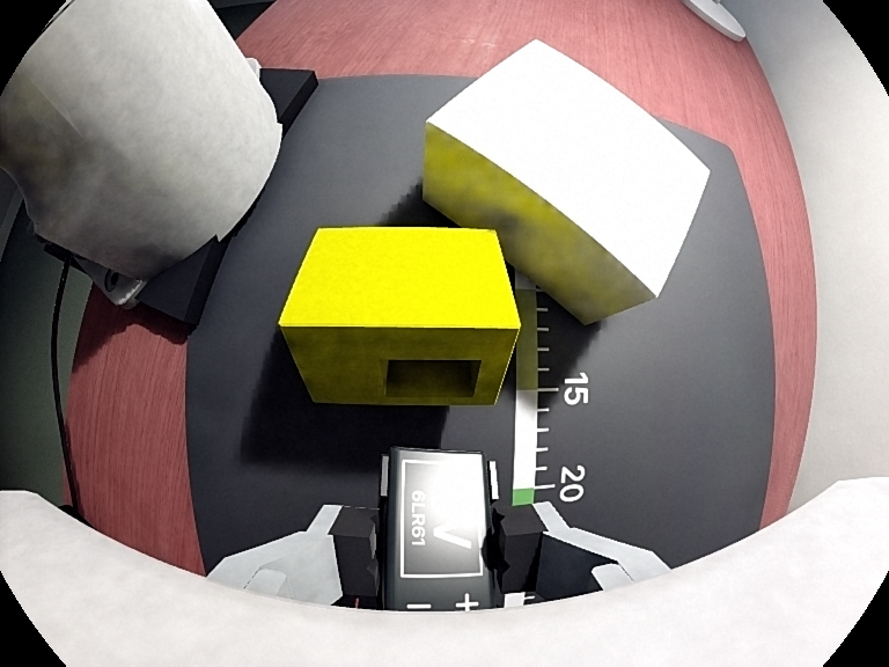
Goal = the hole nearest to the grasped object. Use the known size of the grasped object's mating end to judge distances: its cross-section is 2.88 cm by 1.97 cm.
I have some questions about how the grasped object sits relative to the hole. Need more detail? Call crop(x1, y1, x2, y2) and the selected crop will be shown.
crop(260, 317, 610, 667)
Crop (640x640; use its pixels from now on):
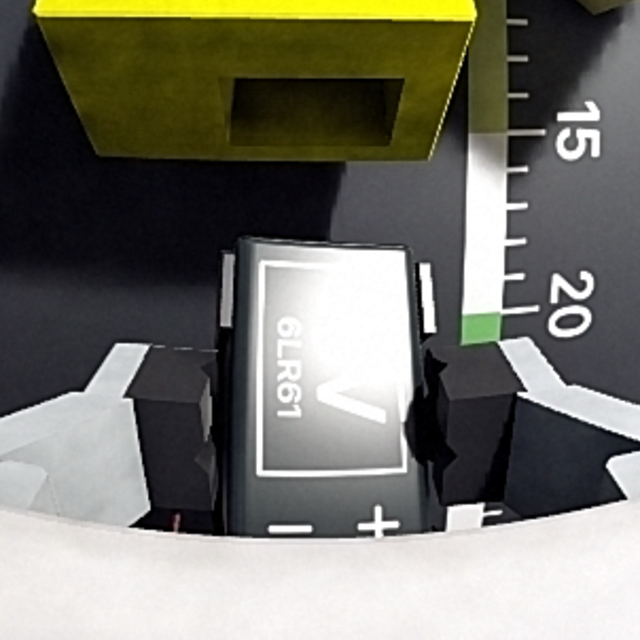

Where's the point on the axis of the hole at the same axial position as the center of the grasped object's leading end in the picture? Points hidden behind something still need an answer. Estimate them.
(312, 253)

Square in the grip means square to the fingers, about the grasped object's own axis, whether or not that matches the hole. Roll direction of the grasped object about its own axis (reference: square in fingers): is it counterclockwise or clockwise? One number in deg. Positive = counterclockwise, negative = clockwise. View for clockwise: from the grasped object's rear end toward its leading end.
-11

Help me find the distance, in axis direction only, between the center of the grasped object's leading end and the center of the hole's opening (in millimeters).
26.0 mm

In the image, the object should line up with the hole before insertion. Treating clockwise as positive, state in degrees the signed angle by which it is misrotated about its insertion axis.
+9°

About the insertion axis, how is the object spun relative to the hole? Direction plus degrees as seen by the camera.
CW 9°

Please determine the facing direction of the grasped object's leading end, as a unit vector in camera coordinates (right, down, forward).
[-0.02, -0.78, 0.63]

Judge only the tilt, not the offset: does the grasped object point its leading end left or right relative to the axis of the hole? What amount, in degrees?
right, 1 deg

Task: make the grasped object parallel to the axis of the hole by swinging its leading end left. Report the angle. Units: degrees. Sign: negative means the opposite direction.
1

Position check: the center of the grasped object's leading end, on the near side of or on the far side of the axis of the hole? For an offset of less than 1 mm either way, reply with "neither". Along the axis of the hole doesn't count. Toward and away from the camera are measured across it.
neither

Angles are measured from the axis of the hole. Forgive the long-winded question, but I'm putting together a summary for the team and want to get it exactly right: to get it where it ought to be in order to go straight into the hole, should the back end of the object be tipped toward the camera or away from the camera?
Toward

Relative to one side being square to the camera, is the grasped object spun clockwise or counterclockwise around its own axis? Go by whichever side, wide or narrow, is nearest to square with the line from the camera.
clockwise

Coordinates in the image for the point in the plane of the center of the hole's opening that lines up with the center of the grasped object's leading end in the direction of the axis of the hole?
(313, 114)

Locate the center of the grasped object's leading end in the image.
(315, 253)

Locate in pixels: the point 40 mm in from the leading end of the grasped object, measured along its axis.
(319, 515)

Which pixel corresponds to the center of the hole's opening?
(310, 115)

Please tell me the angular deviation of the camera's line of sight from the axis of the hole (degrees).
56 deg

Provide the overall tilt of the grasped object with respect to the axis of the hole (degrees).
3 deg
